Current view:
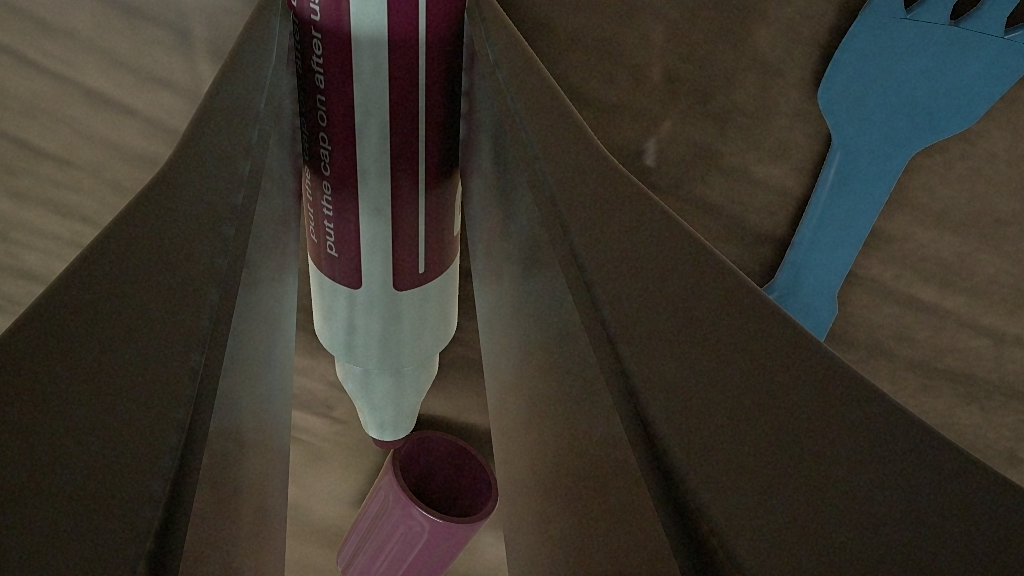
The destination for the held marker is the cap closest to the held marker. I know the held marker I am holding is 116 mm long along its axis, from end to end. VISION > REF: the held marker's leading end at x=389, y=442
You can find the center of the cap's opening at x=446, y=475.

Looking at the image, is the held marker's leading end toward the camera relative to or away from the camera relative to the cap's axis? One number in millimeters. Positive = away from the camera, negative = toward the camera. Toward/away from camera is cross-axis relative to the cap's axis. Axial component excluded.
-3.6
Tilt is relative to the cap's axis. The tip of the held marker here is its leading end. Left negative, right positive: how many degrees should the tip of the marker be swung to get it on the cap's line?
-19°
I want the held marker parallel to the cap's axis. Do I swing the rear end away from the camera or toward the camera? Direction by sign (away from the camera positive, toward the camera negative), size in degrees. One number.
15
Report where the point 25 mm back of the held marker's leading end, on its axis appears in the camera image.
x=385, y=313
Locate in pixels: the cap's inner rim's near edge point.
x=427, y=507
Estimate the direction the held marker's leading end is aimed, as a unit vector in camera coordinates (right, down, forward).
[-0.06, 0.72, 0.69]
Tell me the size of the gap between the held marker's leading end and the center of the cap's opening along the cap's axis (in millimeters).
2.7 mm
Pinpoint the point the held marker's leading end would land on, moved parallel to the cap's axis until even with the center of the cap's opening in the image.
x=381, y=455
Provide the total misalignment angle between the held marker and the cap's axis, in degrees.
24 deg
